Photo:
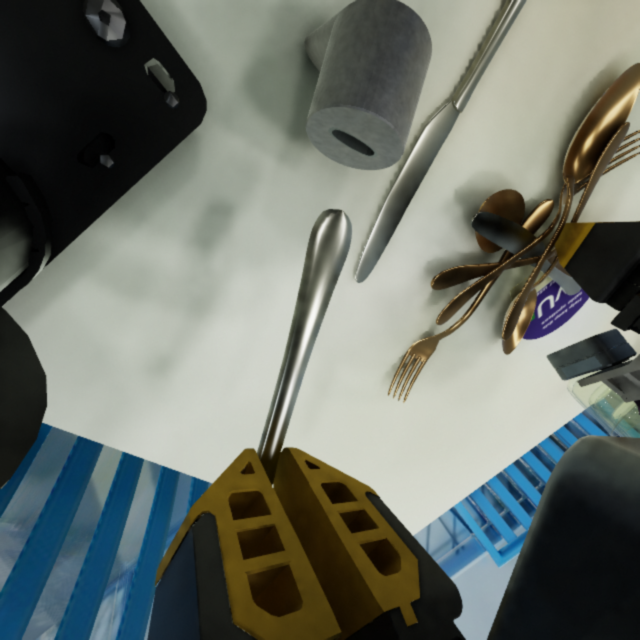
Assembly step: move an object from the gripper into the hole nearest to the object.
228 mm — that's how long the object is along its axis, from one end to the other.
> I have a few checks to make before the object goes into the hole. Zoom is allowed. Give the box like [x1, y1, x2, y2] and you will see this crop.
[190, 40, 510, 360]
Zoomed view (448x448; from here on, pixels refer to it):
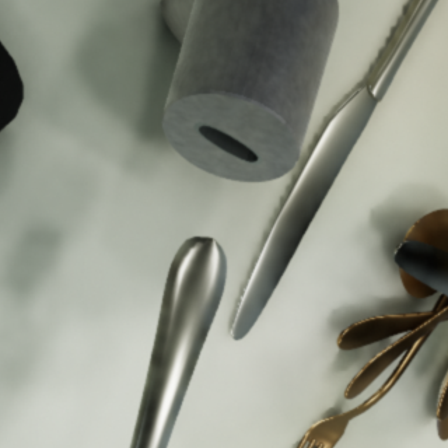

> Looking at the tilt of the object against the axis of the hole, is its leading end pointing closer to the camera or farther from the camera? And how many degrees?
farther, 1 degree

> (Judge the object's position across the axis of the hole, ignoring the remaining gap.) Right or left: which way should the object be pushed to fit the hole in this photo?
It should be pushed to the left.

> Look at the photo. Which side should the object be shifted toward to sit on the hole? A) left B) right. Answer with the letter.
A

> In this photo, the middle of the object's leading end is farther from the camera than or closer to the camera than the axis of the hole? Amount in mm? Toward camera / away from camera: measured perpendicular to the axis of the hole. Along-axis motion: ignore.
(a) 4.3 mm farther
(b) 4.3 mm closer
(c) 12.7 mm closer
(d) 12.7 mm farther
b

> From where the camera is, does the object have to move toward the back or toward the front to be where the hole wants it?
back

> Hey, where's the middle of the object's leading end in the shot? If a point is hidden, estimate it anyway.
(208,239)

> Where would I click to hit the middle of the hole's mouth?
(229,144)

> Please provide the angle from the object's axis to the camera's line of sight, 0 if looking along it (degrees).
71 degrees

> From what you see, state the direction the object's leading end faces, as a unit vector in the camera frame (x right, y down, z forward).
[0.27, -0.96, -0.02]

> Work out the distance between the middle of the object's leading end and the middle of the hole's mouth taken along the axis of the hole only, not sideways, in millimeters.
28.0 mm

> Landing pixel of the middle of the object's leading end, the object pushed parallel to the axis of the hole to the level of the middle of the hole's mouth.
(237,137)

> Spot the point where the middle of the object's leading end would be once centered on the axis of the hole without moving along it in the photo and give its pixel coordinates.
(201,242)
